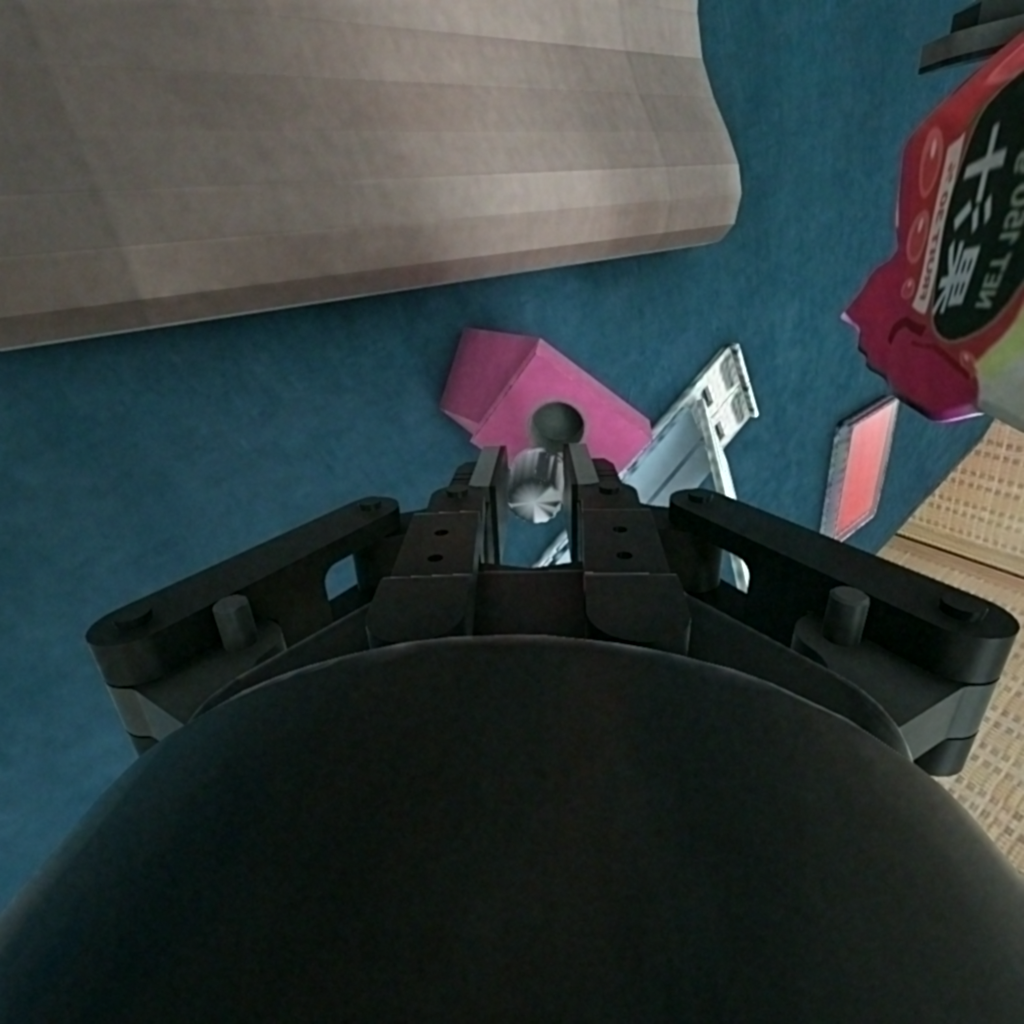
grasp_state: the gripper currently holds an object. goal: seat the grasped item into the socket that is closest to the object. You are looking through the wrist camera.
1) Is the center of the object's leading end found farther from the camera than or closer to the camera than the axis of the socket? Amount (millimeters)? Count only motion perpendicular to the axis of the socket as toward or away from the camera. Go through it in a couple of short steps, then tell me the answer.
Leading end at (538, 470), socket at (556, 428)
Gap along the axis ≈ 28.2 mm
Pushed straight in, it lands at (546, 433)
Its miss has a component of 6.8 px farther from the camera
Scale that way ≈ 2.62 px/mm
Offset = 6.8 / 2.62 = 2.6 mm
=> 2.6 mm farther
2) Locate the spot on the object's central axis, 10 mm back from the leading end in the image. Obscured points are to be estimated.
(536, 487)
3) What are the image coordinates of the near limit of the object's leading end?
(542, 446)
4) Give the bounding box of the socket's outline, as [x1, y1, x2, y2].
[529, 402, 584, 452]
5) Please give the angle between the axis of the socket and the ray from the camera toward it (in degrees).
24
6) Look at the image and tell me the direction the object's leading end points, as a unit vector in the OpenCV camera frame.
[0.12, -0.56, 0.82]
